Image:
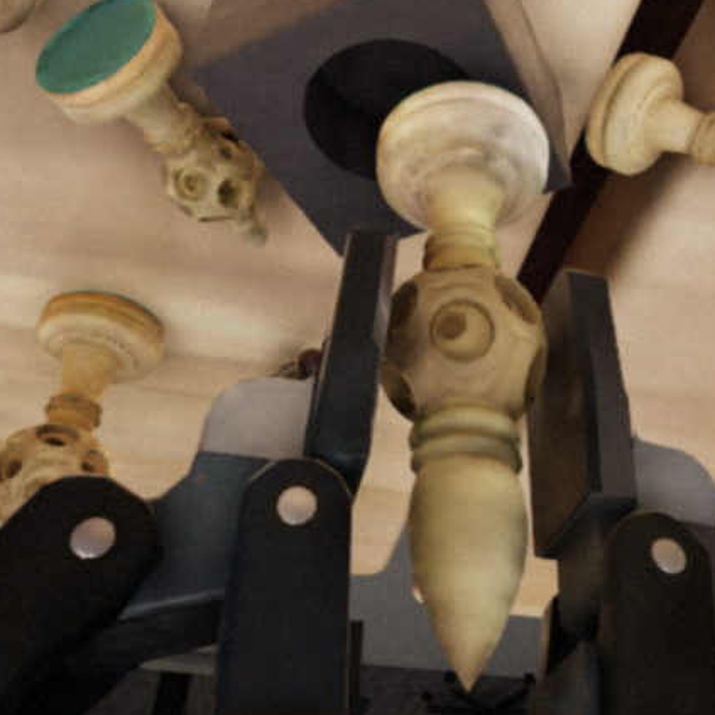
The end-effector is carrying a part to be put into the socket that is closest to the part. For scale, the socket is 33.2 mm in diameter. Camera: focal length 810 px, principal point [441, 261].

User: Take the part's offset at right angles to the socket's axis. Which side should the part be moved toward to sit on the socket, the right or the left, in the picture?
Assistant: left

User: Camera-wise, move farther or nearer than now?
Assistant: Nearer

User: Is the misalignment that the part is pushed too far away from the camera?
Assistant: Yes
